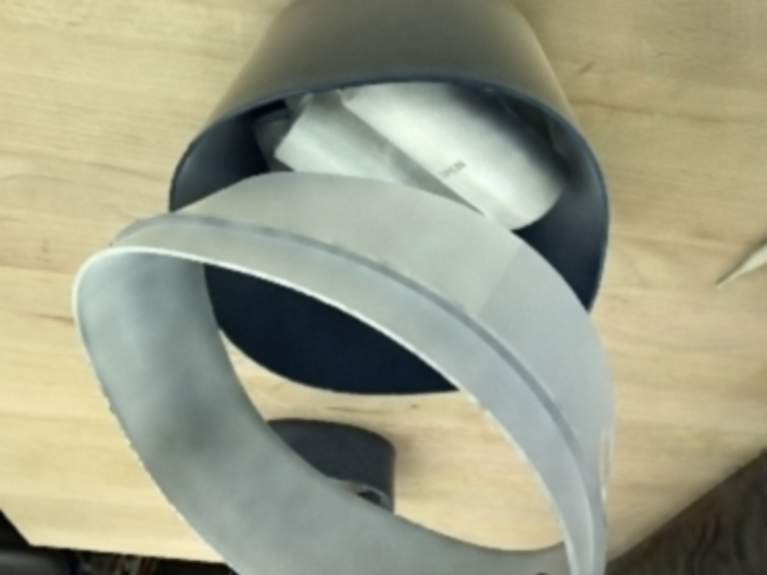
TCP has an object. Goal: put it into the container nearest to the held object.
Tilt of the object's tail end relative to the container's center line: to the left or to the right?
Left
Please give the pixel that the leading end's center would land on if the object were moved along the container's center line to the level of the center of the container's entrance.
(383, 294)
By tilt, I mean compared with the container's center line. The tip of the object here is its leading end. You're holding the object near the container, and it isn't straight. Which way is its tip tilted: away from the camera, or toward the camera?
away
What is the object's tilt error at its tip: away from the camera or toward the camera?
The tip is off by 7° away from the camera.
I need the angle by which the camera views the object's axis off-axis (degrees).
54°
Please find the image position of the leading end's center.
(377, 380)
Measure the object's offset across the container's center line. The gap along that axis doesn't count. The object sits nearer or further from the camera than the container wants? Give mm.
Further, 9 mm.
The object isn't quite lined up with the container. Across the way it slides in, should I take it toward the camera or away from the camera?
toward
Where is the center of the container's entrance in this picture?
(391, 276)
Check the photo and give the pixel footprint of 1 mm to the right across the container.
3.1
